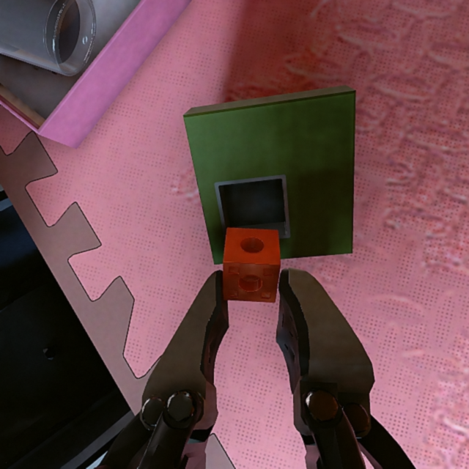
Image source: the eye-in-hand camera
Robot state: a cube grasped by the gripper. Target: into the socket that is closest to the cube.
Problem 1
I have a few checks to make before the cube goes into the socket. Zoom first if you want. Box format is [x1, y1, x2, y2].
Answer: [160, 150, 340, 330]
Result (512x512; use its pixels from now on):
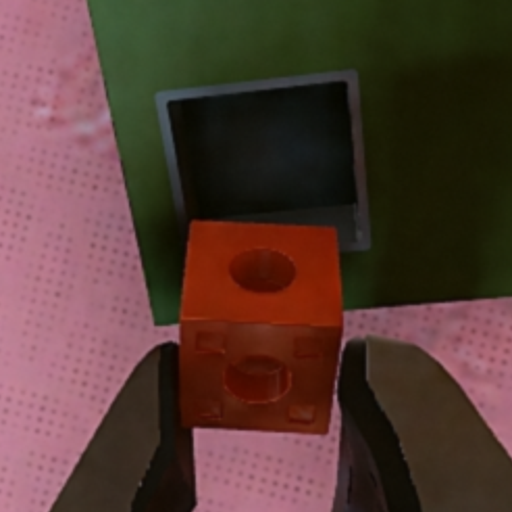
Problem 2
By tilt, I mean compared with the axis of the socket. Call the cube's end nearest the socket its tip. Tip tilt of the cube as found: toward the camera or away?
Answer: As found, the tip is tilted 9° toward the camera.
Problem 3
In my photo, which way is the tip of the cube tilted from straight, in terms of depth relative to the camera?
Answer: Toward the camera
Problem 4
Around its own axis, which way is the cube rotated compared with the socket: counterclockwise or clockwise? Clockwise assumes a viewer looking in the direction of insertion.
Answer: clockwise
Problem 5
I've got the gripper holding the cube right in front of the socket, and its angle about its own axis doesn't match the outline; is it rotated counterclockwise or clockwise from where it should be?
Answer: It's rotated 10° clockwise from where it should be.
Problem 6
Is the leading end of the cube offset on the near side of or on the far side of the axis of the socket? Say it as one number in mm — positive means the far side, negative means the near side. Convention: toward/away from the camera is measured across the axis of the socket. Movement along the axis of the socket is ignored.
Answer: 15
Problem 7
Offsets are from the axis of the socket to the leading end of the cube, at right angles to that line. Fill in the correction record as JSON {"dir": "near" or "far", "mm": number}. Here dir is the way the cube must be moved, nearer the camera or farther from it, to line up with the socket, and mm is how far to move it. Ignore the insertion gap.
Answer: {"dir": "near", "mm": 15}
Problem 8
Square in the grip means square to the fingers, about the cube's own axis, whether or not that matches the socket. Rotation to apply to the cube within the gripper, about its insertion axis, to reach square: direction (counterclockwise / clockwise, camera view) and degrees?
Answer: counterclockwise, 7°
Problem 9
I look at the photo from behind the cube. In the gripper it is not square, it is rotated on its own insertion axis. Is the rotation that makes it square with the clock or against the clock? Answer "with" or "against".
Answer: against
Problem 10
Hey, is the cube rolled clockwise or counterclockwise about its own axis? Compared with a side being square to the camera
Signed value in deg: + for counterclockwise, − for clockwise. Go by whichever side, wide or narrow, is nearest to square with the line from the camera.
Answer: -2
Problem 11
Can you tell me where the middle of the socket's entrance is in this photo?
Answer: (266, 173)
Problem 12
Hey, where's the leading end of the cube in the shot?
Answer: (259, 278)
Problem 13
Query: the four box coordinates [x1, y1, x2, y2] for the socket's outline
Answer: [165, 80, 361, 257]
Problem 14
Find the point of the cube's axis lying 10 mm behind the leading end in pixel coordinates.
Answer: (258, 326)
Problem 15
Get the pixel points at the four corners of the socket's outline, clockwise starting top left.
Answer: (165, 100), (347, 80), (361, 241), (193, 257)
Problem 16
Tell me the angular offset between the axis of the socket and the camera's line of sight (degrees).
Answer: 25 degrees
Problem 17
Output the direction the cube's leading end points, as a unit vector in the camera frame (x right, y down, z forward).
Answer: [0.05, -0.62, 0.78]
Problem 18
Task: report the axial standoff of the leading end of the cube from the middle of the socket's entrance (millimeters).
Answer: 4 mm
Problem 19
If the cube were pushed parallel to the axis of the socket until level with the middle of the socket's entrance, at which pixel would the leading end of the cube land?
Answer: (260, 264)
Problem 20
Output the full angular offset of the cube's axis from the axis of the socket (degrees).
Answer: 9 degrees
